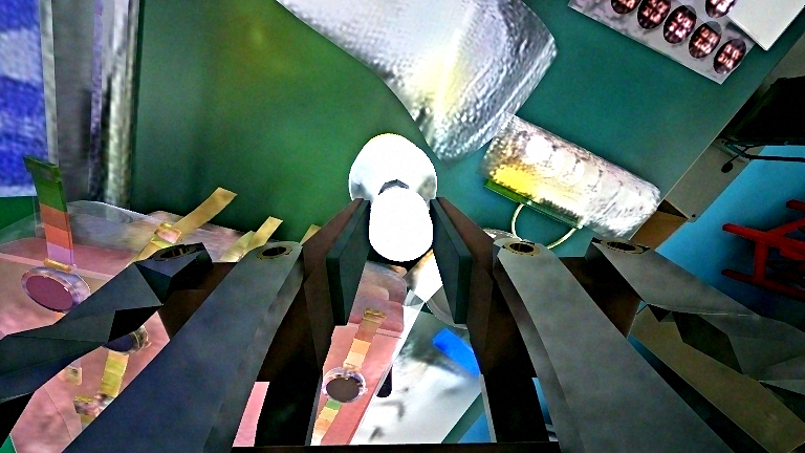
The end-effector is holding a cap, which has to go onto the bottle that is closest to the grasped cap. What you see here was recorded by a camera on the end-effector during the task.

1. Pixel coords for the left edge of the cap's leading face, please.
(370, 214)

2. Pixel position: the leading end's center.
(399, 214)

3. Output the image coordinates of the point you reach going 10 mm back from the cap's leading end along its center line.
(399, 225)

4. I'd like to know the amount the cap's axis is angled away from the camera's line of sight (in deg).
29.8

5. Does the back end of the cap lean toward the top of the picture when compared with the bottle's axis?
No

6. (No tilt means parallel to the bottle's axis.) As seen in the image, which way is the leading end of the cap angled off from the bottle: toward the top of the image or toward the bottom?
top

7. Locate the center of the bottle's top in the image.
(395, 201)

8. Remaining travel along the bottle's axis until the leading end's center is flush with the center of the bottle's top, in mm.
Hard to tell when looking along the axis: probably 28 to 45 mm. A side view would help.

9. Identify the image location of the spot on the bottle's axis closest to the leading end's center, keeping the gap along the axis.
(394, 220)

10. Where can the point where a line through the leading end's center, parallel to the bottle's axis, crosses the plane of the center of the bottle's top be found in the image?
(398, 197)

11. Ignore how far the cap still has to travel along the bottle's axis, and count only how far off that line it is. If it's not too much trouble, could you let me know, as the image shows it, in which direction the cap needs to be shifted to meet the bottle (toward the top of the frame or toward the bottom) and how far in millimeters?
Toward the bottom of the frame, 2.7 mm

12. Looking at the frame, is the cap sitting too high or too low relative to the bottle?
Too high

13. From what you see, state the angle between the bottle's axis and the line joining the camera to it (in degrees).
14.3

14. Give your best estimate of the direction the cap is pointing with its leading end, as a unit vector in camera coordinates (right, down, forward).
[-0.02, -0.54, 0.84]
